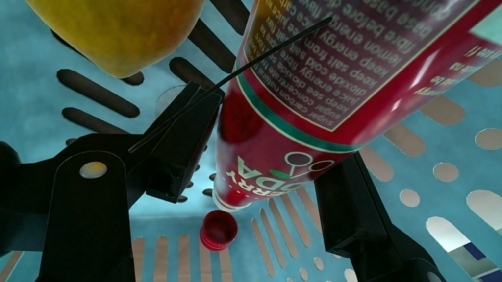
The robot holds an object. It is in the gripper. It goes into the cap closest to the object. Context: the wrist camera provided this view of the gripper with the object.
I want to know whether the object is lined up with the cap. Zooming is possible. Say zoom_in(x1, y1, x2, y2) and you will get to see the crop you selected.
zoom_in(130, 12, 400, 282)
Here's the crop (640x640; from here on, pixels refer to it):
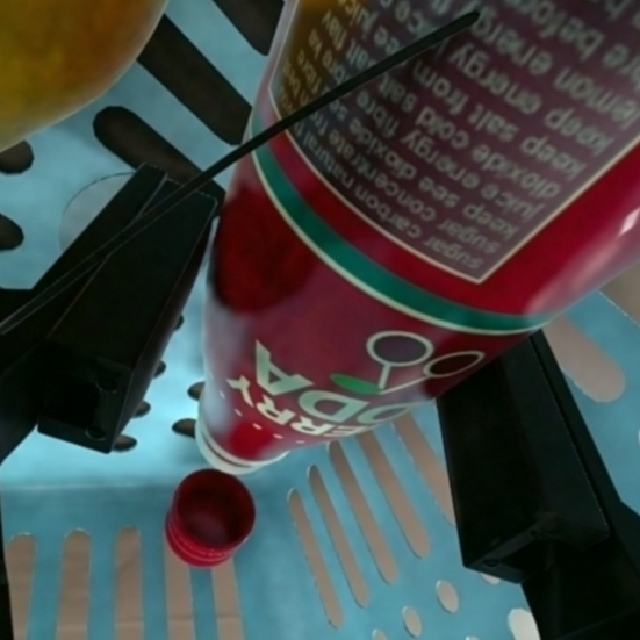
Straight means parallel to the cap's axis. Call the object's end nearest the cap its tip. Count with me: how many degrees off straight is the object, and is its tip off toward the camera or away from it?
18.1 degrees, away from the camera.
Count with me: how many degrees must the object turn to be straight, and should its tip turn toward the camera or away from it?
18.1 degrees, toward the camera.
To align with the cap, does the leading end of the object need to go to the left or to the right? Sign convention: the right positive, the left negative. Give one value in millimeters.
6.0
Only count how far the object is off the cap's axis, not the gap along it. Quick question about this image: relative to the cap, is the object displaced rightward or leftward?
It's displaced leftward.
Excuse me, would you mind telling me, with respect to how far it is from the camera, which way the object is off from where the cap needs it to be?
Too far from the camera
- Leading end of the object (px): (237, 430)
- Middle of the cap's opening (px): (215, 506)
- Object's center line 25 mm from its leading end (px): (257, 403)
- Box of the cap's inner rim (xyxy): [177, 471, 252, 545]
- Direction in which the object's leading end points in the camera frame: [-0.32, 0.53, 0.78]
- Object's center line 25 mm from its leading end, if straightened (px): (263, 382)
